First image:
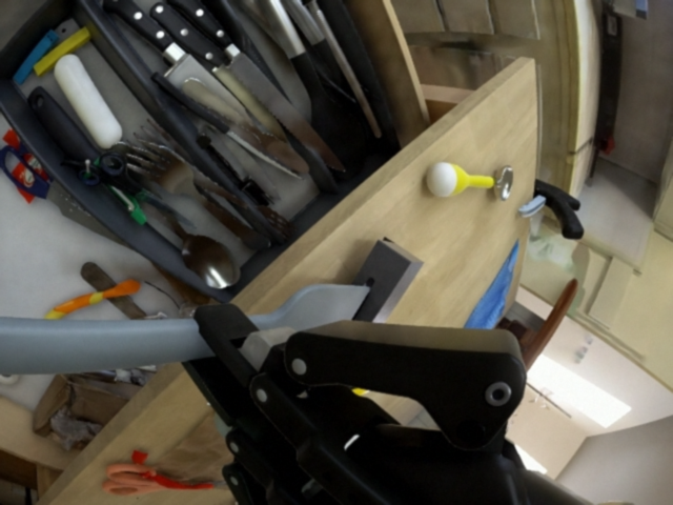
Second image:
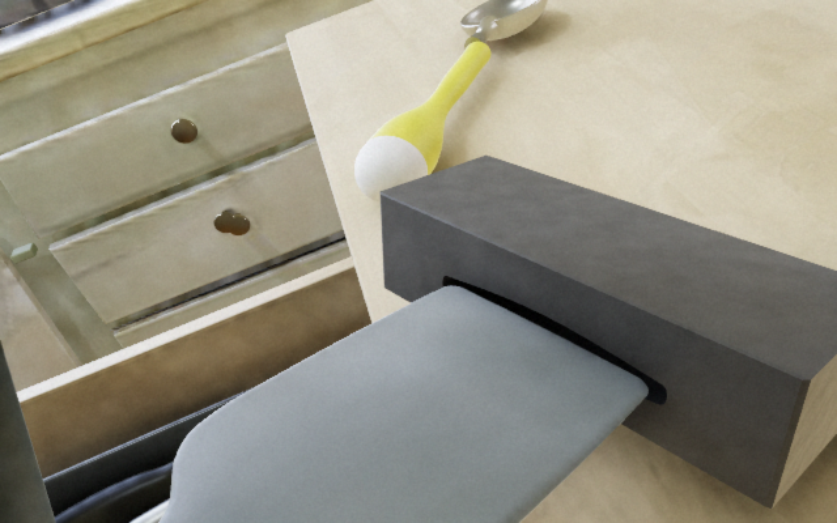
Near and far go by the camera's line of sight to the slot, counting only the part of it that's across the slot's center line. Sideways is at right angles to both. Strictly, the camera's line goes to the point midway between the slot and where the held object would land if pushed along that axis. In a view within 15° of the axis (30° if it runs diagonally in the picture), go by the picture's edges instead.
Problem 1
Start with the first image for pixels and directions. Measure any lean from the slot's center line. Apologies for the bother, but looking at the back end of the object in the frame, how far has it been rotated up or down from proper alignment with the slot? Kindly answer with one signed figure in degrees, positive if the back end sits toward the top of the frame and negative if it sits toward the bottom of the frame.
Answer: +4°

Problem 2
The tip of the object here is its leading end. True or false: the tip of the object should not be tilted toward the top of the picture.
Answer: False

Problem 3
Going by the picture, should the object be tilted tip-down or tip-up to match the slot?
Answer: tip-up

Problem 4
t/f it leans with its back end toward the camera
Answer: false

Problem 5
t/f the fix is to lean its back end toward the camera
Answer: true

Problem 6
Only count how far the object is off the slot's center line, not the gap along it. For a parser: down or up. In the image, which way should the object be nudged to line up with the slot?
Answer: up

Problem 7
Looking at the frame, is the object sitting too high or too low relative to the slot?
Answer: Too low

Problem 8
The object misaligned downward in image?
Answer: Yes
